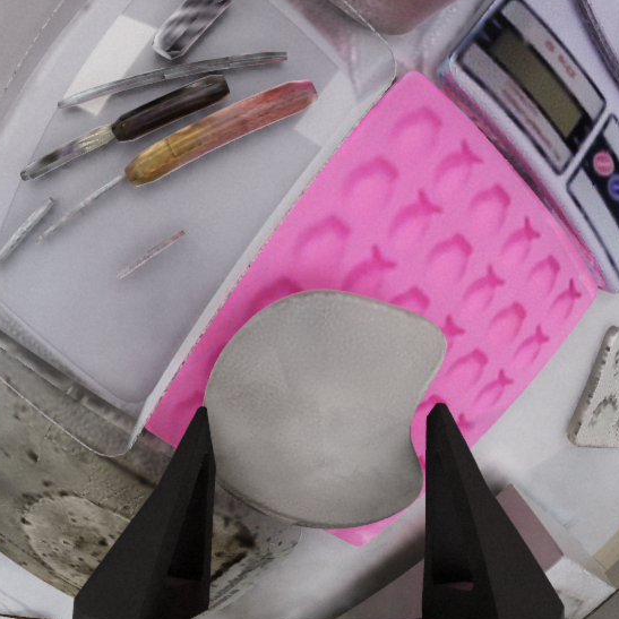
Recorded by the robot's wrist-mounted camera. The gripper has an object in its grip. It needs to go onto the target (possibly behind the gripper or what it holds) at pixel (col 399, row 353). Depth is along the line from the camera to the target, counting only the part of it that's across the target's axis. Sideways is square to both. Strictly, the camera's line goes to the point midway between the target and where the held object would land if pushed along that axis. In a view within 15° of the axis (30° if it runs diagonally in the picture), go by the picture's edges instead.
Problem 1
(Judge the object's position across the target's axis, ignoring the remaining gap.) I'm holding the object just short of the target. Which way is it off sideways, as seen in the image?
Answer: Left.
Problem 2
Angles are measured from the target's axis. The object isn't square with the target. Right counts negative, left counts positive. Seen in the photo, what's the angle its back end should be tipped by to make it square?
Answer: -8°
